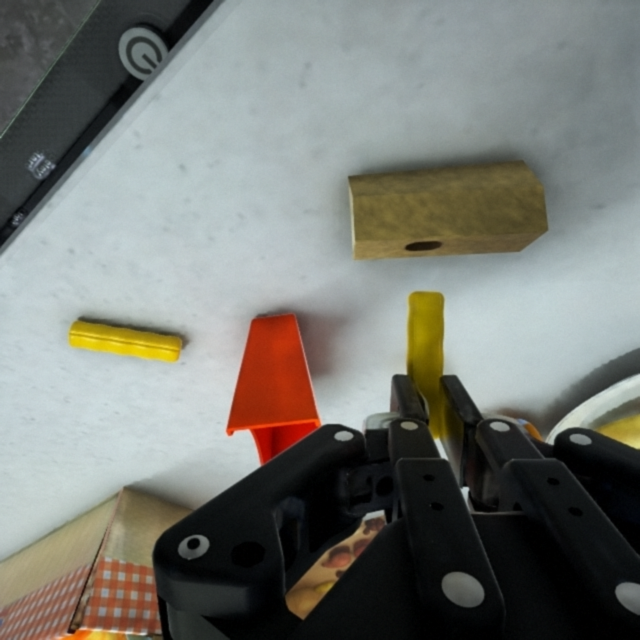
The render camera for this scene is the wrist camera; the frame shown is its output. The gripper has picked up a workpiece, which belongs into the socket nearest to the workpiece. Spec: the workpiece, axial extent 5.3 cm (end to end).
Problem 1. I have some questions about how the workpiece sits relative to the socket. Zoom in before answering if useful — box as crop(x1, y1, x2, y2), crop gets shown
crop(280, 170, 520, 410)
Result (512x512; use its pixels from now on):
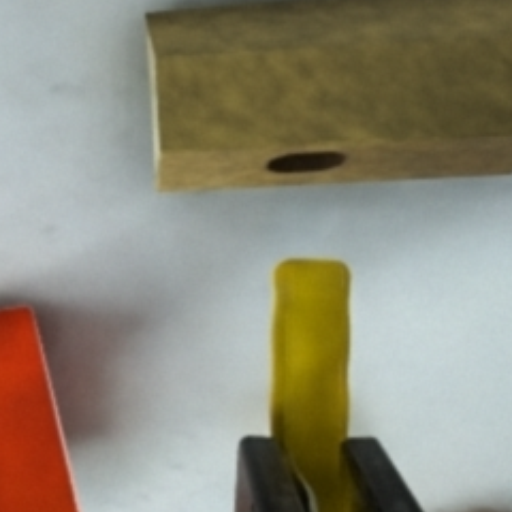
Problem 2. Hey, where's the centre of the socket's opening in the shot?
(306, 162)
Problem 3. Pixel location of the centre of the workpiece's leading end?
(310, 259)
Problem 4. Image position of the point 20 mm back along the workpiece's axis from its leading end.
(309, 376)
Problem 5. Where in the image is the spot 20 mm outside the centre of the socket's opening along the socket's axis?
(314, 270)
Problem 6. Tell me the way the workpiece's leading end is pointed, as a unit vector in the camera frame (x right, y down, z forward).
[0.02, -1.00, 0.02]
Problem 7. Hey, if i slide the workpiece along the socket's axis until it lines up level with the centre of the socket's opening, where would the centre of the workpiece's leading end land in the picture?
(302, 149)
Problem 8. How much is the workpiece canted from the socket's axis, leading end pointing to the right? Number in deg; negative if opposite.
+5
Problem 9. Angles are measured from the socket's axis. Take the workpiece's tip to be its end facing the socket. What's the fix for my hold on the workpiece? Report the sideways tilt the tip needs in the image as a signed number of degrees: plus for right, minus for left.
-5°
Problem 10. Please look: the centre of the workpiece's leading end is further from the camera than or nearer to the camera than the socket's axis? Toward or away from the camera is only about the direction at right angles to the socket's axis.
nearer
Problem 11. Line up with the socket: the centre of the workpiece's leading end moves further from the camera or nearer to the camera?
further
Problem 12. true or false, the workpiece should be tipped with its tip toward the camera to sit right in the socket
false
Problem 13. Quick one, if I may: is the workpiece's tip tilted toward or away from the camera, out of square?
Toward
